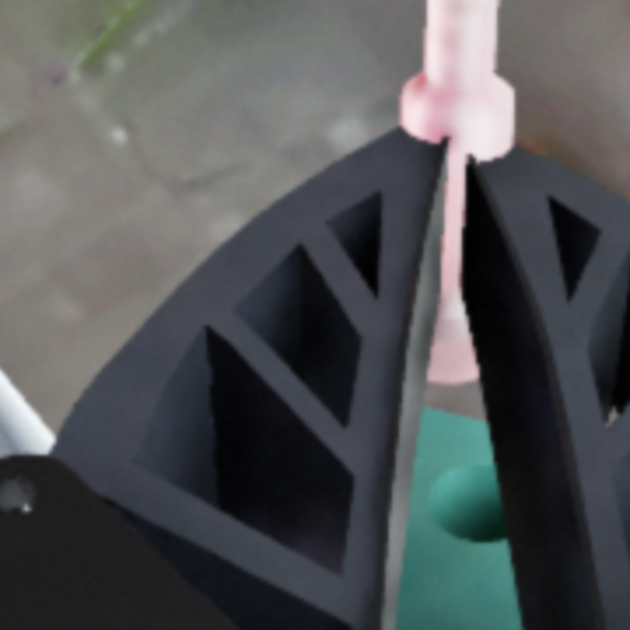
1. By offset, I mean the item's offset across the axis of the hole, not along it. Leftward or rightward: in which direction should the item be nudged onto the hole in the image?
Rightward

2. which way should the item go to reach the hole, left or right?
right

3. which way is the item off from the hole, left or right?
left

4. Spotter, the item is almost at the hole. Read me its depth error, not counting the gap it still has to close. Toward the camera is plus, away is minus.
-3.0 mm

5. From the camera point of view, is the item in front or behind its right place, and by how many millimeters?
Behind, 3.0 mm
